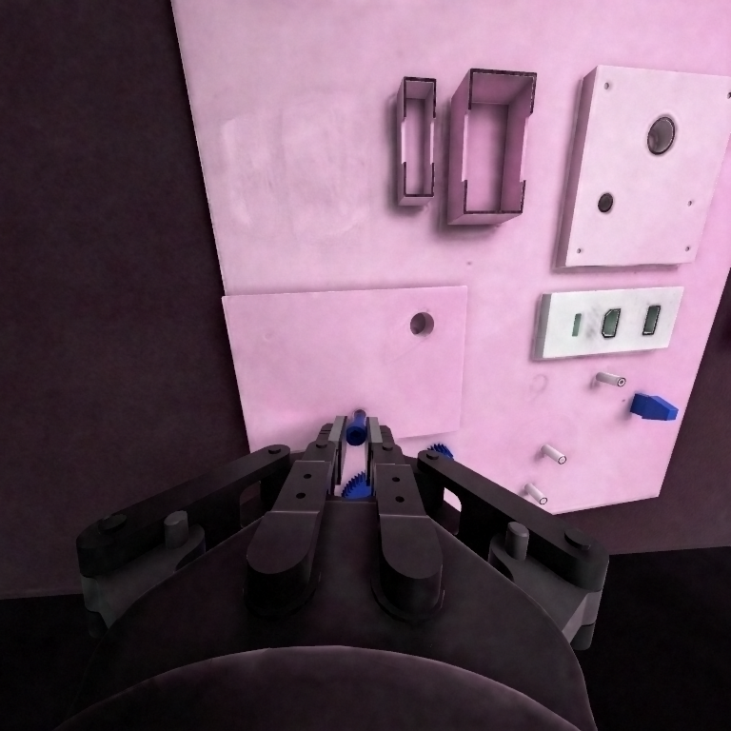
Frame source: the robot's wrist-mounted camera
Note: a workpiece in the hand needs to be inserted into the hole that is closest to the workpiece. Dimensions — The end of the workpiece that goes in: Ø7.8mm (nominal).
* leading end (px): (359, 419)
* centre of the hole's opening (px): (359, 415)
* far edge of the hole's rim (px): (361, 420)
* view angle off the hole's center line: 27°
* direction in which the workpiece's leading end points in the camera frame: [0.07, -0.16, 0.98]
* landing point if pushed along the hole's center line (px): (359, 417)
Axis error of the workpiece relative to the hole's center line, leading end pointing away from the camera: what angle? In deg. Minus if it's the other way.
8
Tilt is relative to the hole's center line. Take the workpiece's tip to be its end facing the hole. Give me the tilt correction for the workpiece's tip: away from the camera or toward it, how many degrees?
Toward the camera, 8°
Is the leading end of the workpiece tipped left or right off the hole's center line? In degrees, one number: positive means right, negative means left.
10
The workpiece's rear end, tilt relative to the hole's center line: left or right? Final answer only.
left
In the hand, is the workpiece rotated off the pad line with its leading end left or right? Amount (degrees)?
right, 4°
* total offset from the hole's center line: 2 mm
